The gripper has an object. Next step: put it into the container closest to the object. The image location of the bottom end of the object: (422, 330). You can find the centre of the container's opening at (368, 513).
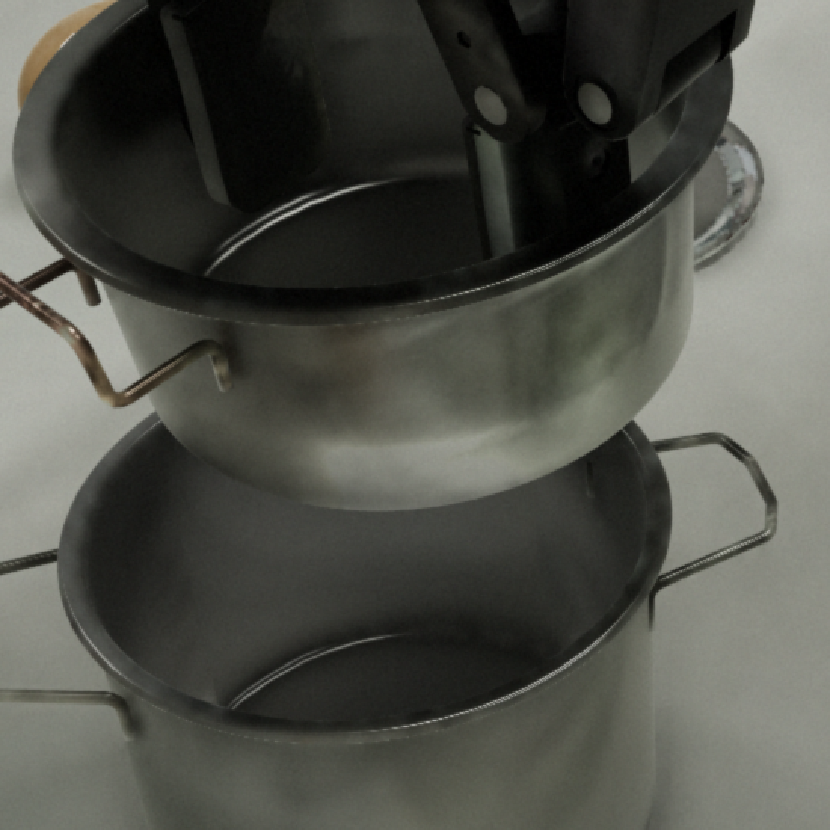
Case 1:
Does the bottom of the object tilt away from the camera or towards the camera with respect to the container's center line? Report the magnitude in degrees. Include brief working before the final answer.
Bottom at (422, 330)
30 mm back along its center line: (391, 173)
If it were straight, that would be at (403, 165)
The difference has a component of 6.9 px towards the camera
At about 3.54 px/mm, that's 6.9 / 3.54 = 1.9 mm
Its tail end leans asin(1.9 / 30) = 4° that way, so its bottom points away from the camera
Answer: 4° away
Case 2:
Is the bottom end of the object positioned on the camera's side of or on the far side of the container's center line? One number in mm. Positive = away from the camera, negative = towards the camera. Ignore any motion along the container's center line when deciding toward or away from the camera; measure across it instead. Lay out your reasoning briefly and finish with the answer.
Bottom at (422, 330), container at (368, 513)
Gap along the axis ≈ 24.4 mm
Pushed straight in, it lands at (436, 451)
Its miss has a component of 53.5 px away from the camera
Scale that way ≈ 3.92 px/mm
Offset = 53.5 / 3.92 = 13.6 mm
Answer: 13.6
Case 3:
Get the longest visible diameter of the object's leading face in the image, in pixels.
534
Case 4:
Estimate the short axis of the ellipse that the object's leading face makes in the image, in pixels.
334
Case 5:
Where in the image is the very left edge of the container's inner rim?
(78, 550)
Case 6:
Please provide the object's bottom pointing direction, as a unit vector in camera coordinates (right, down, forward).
[0.05, 0.71, 0.70]
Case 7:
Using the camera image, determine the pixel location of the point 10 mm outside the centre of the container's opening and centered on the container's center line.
(361, 465)
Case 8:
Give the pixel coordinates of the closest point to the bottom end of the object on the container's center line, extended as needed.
(350, 391)
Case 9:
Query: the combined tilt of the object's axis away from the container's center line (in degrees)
5
